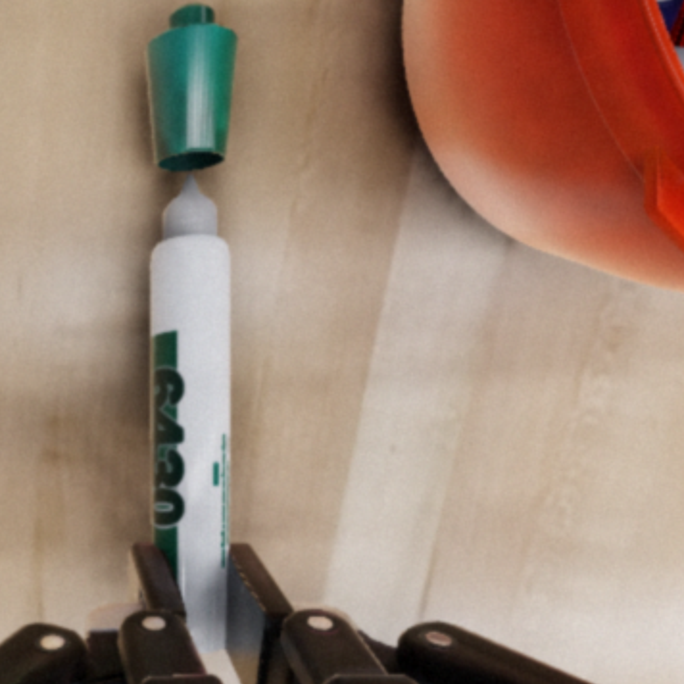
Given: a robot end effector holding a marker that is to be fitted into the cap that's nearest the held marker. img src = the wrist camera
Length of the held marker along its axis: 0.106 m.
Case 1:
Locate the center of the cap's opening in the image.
(190,161)

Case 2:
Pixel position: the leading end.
(189,175)

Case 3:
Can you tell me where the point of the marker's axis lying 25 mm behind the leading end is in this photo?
(189,292)

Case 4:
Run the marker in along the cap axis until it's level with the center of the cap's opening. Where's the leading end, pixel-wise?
(189,164)

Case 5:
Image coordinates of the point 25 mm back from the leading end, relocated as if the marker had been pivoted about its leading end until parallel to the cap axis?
(189,295)

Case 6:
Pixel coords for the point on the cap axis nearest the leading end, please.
(190,173)

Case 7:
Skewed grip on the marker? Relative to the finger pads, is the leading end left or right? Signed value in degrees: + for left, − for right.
1

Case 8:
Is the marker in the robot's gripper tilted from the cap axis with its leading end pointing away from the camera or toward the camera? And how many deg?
8 degrees away

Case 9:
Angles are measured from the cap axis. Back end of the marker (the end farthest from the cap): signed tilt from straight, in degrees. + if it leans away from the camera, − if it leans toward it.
-8°
